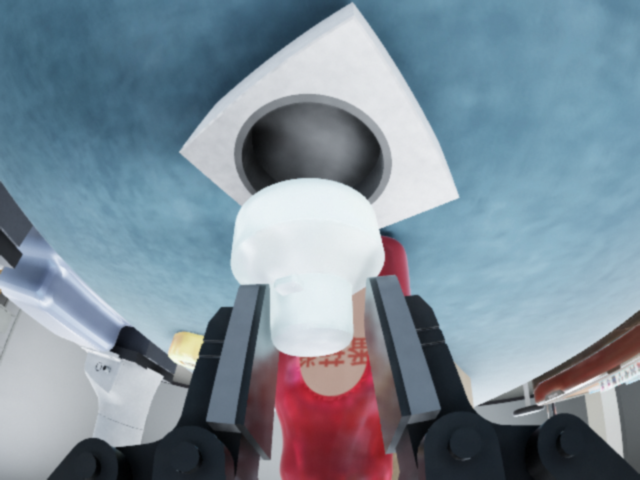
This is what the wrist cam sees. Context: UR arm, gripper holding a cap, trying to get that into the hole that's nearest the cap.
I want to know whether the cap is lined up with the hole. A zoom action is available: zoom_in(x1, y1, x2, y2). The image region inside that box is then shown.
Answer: zoom_in(130, 40, 480, 390)
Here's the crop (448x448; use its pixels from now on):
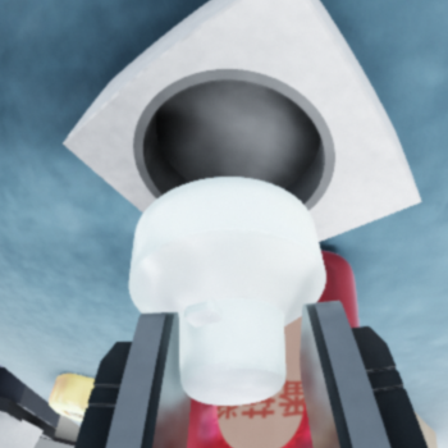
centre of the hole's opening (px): (232, 163)
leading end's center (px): (225, 243)
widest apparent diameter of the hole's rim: 182 px
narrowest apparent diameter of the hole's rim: 145 px
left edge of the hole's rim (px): (142, 150)
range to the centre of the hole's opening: 9.2 cm
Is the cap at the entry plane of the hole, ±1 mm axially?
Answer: no
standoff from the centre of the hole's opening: 14.8 mm
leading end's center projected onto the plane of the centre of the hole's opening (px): (231, 200)
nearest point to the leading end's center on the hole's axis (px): (224, 205)
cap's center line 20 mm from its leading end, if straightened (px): (214, 317)
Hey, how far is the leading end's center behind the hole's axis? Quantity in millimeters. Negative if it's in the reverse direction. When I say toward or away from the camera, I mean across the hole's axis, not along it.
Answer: 11.9
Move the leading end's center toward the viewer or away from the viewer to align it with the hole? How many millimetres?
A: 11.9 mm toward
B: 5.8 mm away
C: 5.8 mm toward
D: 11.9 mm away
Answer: A
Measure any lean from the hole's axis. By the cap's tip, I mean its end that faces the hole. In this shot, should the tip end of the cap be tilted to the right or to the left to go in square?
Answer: It should be tilted to the right.
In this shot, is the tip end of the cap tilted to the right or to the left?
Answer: It's tilted to the left.
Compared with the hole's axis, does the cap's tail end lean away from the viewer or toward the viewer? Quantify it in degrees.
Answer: 1.5° away
